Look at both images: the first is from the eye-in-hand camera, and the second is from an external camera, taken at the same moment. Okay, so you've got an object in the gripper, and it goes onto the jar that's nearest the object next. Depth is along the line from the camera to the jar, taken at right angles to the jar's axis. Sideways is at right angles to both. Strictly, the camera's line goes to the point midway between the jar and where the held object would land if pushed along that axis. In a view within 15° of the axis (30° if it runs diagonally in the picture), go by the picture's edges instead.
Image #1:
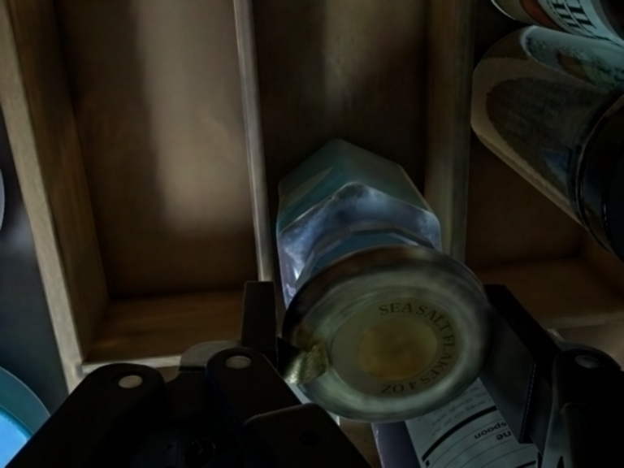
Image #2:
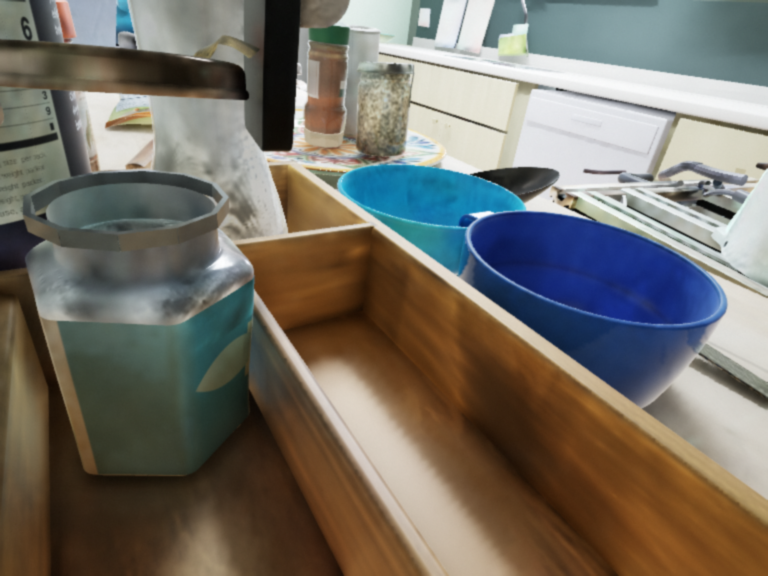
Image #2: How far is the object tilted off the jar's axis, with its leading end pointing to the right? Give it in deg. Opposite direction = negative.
-1
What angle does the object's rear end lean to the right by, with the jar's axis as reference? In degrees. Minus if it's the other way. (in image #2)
+1
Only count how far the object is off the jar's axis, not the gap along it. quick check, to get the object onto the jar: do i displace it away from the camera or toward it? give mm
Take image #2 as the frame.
away from the camera, 5.0 mm
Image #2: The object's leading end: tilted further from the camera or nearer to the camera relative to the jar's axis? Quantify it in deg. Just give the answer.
9 deg nearer
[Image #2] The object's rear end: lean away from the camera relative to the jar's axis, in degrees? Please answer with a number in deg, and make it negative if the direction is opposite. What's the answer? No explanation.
+9
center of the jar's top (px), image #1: (374, 301)
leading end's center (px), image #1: (386, 331)
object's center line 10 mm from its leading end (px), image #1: (393, 360)
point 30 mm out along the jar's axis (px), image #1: (397, 362)
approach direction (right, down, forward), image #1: [-0.09, -0.38, 0.92]
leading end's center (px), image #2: (125, 93)
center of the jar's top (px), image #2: (132, 196)
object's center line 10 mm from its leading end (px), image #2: (117, 39)
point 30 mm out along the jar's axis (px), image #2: (110, 60)
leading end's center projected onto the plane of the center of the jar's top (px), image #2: (142, 203)
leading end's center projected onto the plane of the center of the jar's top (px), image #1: (369, 285)
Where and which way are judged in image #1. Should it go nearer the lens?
No
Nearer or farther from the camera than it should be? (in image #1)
nearer
